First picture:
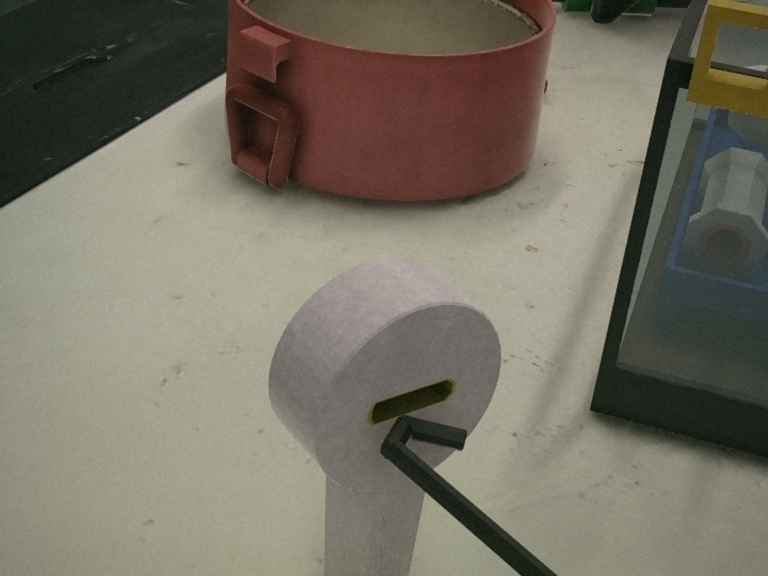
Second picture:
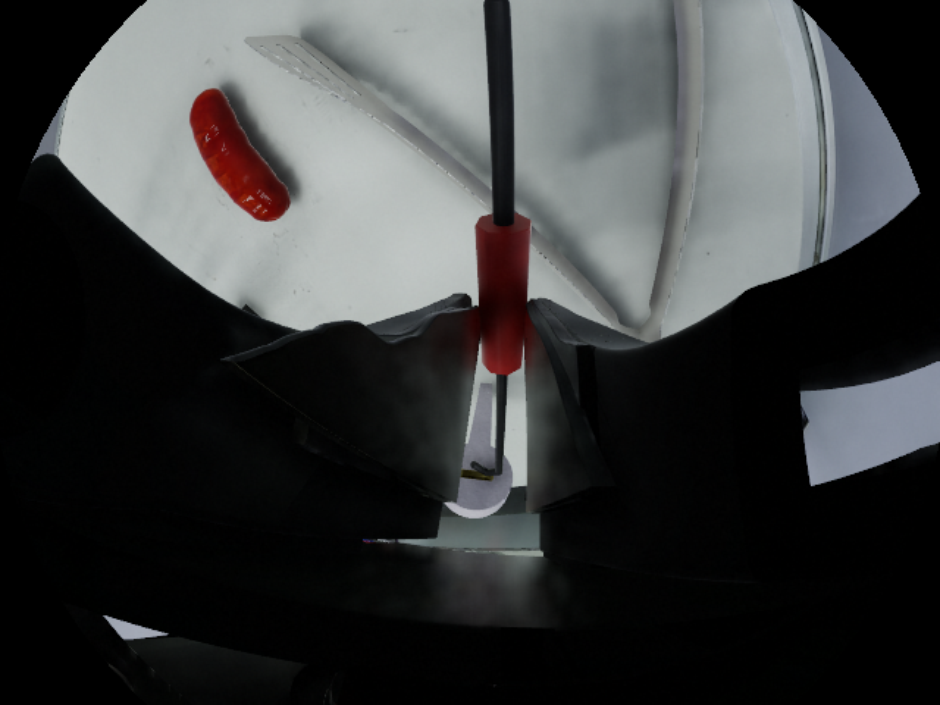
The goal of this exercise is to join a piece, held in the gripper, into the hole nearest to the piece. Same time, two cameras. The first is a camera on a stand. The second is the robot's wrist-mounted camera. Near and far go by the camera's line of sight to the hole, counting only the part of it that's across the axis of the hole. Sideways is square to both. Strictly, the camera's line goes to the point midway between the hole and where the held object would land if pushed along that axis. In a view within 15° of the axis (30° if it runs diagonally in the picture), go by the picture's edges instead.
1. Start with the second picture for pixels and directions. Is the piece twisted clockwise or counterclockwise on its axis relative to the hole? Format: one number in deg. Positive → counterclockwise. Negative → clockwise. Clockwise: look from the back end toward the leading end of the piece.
-6
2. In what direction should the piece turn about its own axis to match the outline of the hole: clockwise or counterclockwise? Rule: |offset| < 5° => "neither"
counterclockwise
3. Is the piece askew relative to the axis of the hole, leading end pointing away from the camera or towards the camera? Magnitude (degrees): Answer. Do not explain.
0°
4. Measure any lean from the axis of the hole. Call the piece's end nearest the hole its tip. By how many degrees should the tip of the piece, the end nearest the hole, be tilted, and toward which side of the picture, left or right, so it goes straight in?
6° to the left
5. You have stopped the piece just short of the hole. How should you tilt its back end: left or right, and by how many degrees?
Right, 6°
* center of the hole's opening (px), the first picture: x=412, y=401
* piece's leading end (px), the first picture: x=397, y=421
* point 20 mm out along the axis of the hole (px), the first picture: x=465, y=451
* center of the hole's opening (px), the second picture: x=475, y=475
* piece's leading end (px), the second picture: x=487, y=473
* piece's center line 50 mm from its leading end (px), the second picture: x=485, y=438
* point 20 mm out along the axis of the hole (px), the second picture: x=477, y=463
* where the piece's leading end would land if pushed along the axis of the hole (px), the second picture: x=486, y=476
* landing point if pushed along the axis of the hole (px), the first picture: x=386, y=410
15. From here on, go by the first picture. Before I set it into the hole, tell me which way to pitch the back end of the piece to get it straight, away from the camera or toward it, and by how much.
Toward the camera by 4°
